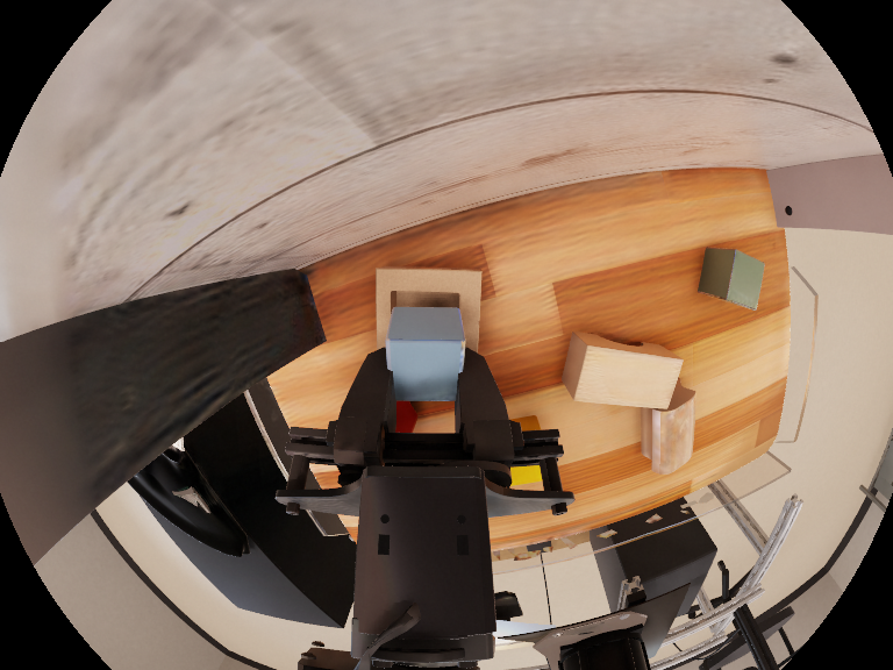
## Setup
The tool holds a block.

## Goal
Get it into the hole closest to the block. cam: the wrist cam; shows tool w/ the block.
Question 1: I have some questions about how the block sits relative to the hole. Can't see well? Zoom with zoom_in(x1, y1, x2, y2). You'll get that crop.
zoom_in(370, 260, 520, 410)
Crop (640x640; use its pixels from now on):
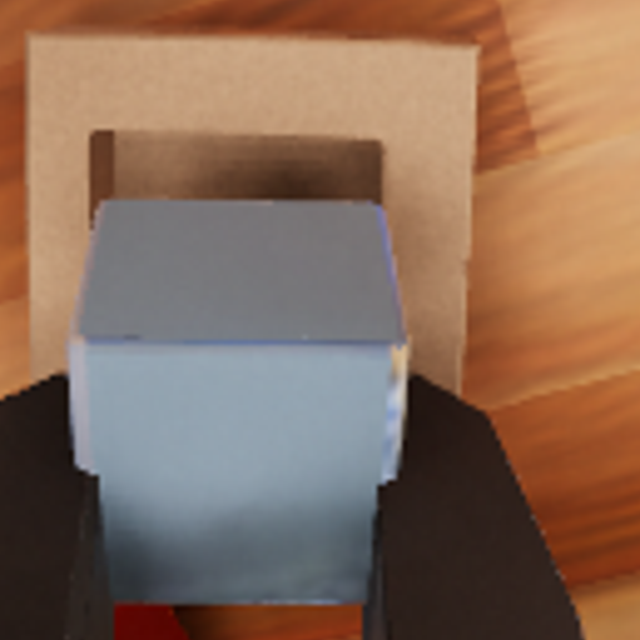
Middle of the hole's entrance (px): [232, 280]
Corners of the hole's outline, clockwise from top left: [88, 129], [385, 139], [374, 428], [92, 411]
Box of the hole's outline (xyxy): [88, 129, 385, 428]
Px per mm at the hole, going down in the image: 8.3
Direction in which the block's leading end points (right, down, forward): [-0.05, -0.50, 0.87]
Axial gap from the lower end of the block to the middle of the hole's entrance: 15.0 mm
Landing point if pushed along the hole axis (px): [259, 288]
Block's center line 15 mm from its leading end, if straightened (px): [216, 361]
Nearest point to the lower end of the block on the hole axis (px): [210, 312]
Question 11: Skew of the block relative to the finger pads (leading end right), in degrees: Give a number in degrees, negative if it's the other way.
0
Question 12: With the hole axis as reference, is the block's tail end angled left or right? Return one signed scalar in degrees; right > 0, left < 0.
8
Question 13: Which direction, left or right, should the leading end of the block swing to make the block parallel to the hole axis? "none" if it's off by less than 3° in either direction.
Right
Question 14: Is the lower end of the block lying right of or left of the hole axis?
Right
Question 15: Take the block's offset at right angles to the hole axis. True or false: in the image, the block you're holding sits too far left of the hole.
False
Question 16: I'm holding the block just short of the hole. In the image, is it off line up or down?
down
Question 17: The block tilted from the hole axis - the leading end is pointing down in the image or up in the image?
Up
